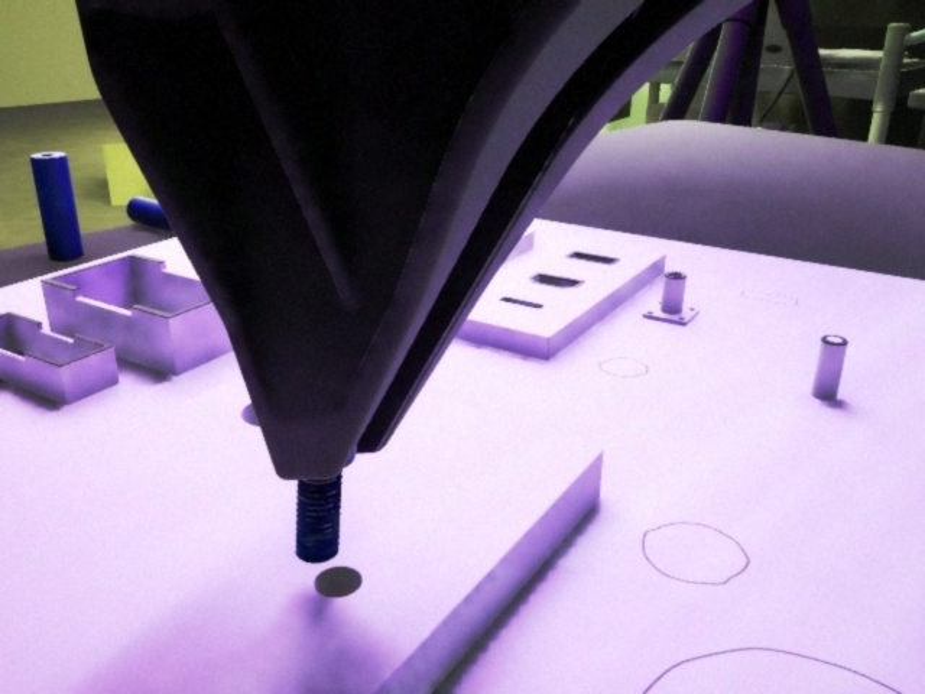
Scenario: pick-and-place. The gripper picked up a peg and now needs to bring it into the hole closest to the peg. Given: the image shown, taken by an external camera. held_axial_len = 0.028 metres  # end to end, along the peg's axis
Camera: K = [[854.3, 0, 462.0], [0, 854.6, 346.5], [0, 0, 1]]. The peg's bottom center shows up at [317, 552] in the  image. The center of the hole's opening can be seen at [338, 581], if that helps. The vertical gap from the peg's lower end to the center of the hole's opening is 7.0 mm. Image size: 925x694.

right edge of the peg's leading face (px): [338, 551]
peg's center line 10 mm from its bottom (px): [318, 505]
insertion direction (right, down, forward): [-0.01, 0.92, 0.39]
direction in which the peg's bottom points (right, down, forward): [-0.09, 0.93, 0.34]
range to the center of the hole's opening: 16.9 cm
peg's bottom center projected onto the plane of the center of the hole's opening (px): [319, 583]

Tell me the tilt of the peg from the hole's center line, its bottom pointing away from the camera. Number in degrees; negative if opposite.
-2

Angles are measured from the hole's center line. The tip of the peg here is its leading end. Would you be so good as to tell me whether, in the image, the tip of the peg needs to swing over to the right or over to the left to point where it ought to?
It needs to swing 5° over to the right.

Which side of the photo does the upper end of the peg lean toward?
The right.
